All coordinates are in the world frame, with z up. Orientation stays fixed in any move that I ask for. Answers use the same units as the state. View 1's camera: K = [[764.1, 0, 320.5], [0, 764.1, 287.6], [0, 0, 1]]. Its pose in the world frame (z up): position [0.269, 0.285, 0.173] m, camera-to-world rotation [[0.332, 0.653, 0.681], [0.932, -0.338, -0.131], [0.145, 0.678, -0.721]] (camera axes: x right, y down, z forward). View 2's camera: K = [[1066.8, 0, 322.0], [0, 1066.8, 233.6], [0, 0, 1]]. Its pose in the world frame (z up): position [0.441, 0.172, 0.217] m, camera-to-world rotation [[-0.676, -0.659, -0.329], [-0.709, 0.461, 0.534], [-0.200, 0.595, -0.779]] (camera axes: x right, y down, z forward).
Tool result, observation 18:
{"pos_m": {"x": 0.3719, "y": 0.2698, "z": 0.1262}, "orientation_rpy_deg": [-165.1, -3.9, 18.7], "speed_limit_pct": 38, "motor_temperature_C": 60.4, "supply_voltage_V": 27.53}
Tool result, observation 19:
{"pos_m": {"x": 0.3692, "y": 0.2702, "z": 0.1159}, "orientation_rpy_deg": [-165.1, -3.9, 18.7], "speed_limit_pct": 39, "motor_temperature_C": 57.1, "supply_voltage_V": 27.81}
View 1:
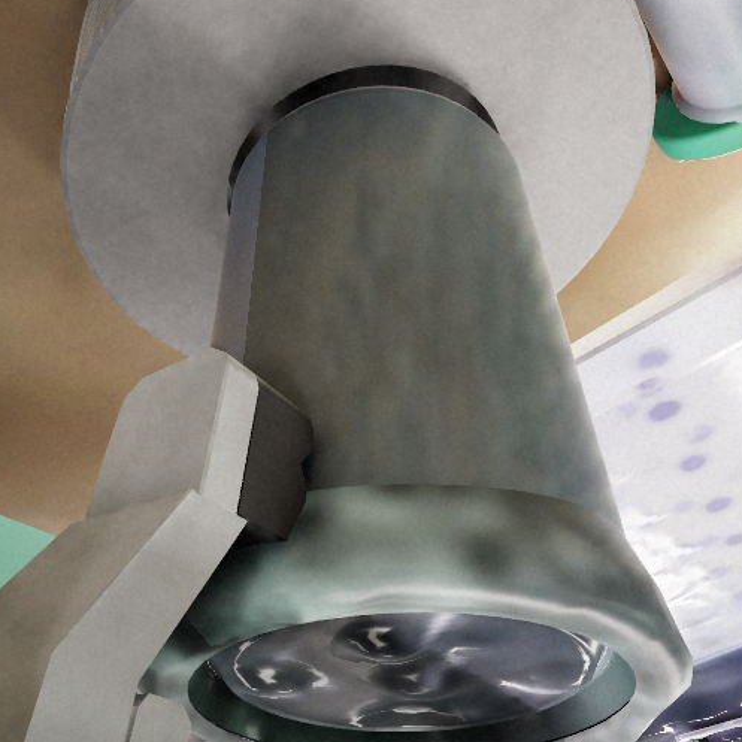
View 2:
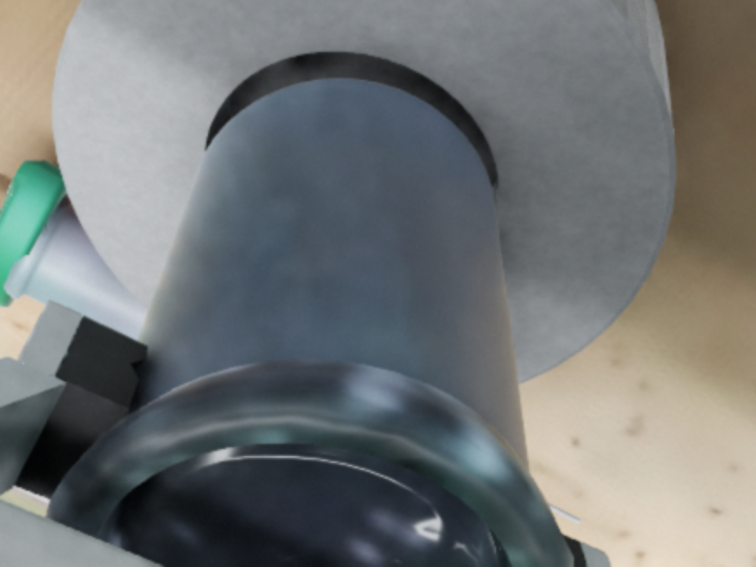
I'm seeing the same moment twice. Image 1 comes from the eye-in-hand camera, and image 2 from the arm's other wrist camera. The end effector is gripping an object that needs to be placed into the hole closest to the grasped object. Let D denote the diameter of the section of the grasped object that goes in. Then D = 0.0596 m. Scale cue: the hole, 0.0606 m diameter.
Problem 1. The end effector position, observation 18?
{"x": 0.3719, "y": 0.2698, "z": 0.1262}
